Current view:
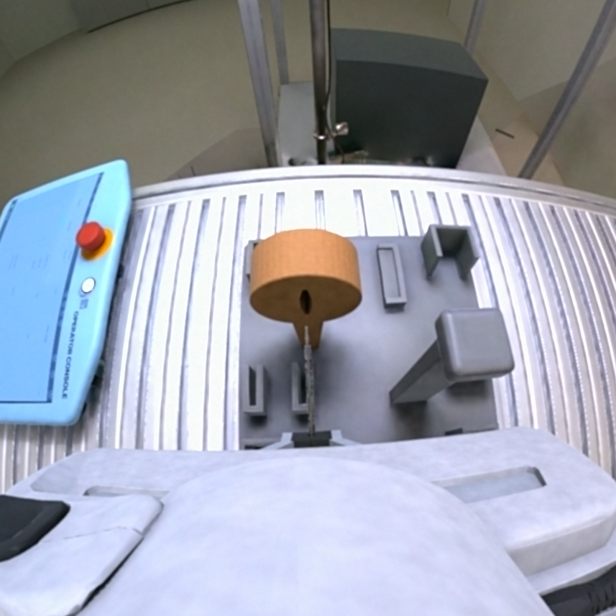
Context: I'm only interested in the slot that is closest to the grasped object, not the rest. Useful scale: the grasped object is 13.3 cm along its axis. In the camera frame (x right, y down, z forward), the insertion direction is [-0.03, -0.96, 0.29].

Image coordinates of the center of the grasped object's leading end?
[307, 335]

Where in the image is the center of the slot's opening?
[305, 303]

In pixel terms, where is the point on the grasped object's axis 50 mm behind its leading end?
[312, 420]

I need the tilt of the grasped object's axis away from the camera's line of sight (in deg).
70°

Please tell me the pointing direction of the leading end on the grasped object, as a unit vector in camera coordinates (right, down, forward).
[-0.05, -0.96, 0.29]

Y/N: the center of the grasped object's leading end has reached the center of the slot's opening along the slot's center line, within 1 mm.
no

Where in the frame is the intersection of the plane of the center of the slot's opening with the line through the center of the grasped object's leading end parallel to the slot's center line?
[306, 313]

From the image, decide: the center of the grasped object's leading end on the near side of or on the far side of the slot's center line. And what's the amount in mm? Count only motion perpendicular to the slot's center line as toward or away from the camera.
far side, 14.9 mm

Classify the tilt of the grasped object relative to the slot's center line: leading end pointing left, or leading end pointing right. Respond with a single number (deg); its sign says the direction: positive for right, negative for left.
-1

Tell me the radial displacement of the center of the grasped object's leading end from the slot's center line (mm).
14.9 mm
